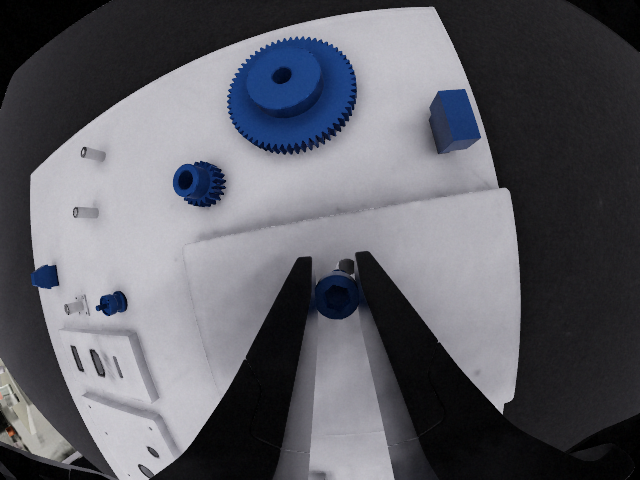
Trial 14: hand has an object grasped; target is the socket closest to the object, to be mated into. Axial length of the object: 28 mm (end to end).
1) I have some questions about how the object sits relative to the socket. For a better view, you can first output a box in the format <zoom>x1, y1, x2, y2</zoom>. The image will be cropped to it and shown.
<zoom>300, 240, 400, 340</zoom>
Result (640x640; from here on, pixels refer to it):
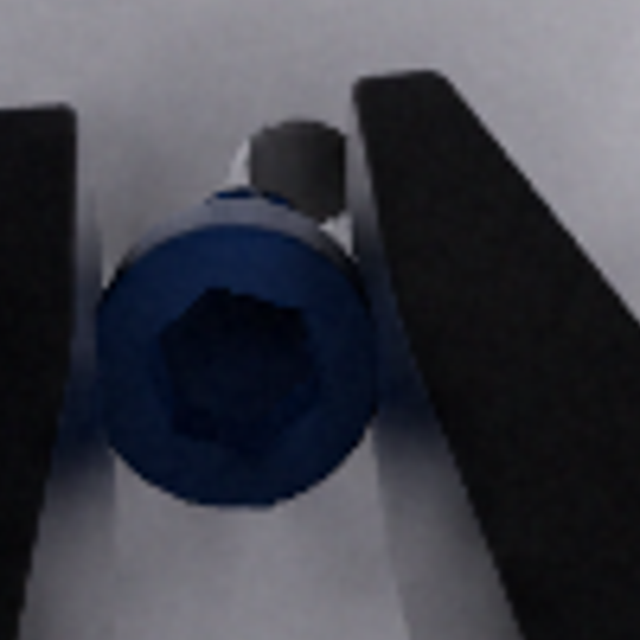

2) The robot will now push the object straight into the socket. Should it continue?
Not yet. Tilt the object's tail end 3.7 degrees to the left, pivoting on its leading end. Shift the object 2.7 mm to the right and 2.7 mm toward the top of the picture. Then push it straight in.

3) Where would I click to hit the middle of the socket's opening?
(299, 192)

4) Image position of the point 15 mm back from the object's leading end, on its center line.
(240, 308)

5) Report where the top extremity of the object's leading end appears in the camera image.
(246, 185)

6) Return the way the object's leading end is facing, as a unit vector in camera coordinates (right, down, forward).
[0.09, -0.03, 1.00]

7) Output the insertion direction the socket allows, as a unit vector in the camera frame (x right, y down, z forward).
[0.15, -0.04, 0.99]

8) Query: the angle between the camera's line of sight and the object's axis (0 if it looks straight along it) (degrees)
10.2

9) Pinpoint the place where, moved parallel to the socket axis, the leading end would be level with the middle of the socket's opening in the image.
(255, 233)

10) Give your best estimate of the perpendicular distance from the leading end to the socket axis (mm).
3.8
